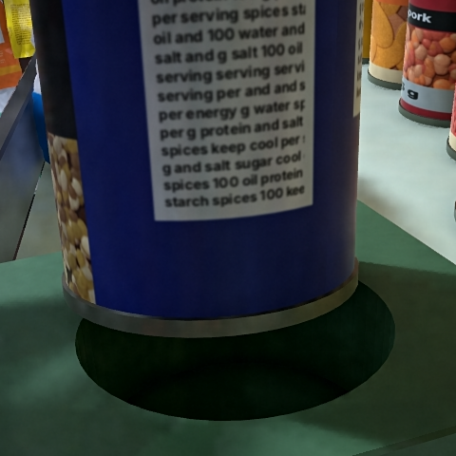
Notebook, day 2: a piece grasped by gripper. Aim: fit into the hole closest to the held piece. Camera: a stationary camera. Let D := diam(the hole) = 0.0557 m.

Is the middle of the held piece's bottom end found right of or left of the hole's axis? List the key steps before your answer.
Bottom at (209, 278), hole at (232, 323)
Gap along the axis ≈ 5.2 mm
Pushed straight in, it lands at (211, 303)
Its miss has a component of 20.5 px left
Scale that way ≈ 5.52 px/mm
Offset = 20.5 / 5.52 = 3.7 mm
=> Left
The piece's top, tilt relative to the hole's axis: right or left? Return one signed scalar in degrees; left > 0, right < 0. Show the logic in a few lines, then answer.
Bottom at (209, 278)
30 mm back along its center line: (201, 107)
If it were straight, that would be at (198, 112)
The difference has a component of 2.5 px right
At about 6.12 px/mm, that's 2.5 / 6.12 = 0.4 mm
Its top leans asin(0.4 / 30) = 1° that way, so its bottom points left
=> -1
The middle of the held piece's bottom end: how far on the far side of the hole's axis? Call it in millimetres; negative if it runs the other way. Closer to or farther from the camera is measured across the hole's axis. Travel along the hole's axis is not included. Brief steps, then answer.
Bottom at (209, 278), hole at (232, 323)
Gap along the axis ≈ 5.2 mm
Pushed straight in, it lands at (211, 303)
Its miss has a component of 21.7 px away from the camera
Scale that way ≈ 2.75 px/mm
Offset = 21.7 / 2.75 = 7.9 mm
=> 7.9
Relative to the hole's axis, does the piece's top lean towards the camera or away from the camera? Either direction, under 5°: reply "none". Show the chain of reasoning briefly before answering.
Bottom at (209, 278)
30 mm back along its center line: (201, 107)
If it were straight, that would be at (198, 112)
The difference has a component of 6.6 px away from the camera
At about 1.68 px/mm, that's 6.6 / 1.68 = 3.9 mm
Its top leans asin(3.9 / 30) = 7° that way, so its bottom points towards the camera
=> Away
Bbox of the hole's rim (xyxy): [76, 254, 395, 420]
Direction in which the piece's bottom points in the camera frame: [0.06, 0.90, 0.42]
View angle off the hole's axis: 59°
